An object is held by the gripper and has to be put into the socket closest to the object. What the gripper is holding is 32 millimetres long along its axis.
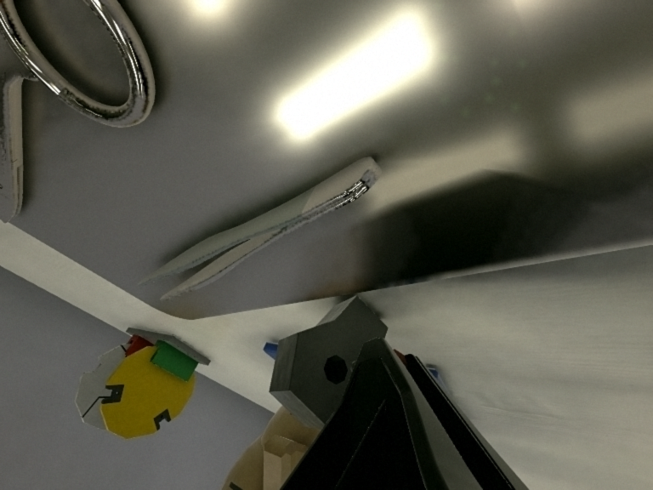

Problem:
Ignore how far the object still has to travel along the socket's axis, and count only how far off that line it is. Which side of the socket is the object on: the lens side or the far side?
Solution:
the far side

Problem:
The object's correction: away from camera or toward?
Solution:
Toward the camera.

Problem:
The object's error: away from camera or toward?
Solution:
Away from the camera.
